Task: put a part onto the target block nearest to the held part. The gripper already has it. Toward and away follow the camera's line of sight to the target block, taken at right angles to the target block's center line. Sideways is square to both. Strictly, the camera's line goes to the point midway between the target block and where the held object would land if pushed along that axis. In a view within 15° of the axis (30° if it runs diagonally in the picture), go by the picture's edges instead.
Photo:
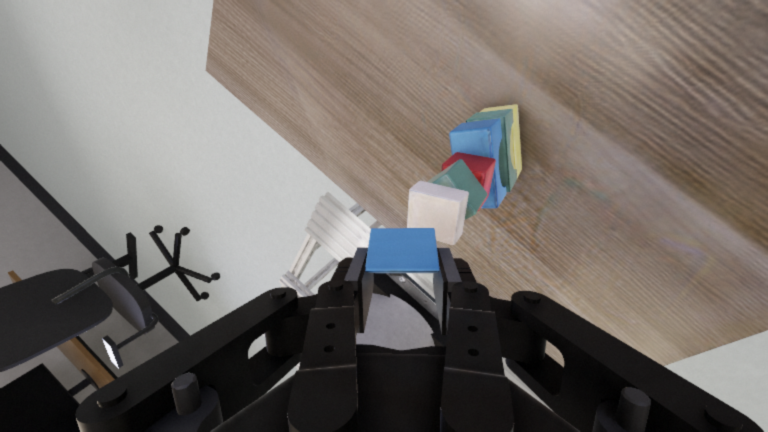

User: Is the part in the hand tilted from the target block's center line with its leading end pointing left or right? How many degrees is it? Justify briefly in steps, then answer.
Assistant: Leading end at [403, 250]
20 mm back along its center line: [402, 279]
If it were straight, that would be at [383, 273]
The difference has a component of 19.1 px right
At about 2.3 px/mm, that's 19.1 / 2.3 = 8.3 mm
Its back end leans asin(8.3 / 20) = 25° that way, so its leading end points left
Final answer: 25° left
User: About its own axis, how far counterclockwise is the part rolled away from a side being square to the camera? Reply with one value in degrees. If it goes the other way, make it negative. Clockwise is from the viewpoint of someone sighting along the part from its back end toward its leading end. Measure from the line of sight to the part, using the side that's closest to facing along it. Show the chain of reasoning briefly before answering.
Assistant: Across its leading end, its midline runs from [372, 250] to [433, 250]
Square to the camera, that would run from [372, 249] to [433, 250]
So it's rolled about 2° counterclockwise
Final answer: 2
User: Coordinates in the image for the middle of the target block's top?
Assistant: [431, 218]
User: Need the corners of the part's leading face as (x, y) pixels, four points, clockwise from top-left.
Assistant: [370, 226], [434, 226], [432, 271], [374, 271]
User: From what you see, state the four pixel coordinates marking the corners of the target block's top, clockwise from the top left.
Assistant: [408, 188], [460, 201], [454, 246], [405, 232]
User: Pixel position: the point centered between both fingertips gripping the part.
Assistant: [403, 272]
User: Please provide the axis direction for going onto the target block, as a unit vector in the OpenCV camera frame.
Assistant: [0.49, -0.43, 0.76]
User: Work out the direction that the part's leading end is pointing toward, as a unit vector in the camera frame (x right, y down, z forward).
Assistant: [0.06, -0.56, 0.83]
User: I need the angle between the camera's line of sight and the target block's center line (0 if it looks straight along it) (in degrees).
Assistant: 35
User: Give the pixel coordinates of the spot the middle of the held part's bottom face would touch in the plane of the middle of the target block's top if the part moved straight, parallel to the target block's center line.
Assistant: [431, 217]
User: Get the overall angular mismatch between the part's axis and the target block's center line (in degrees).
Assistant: 26
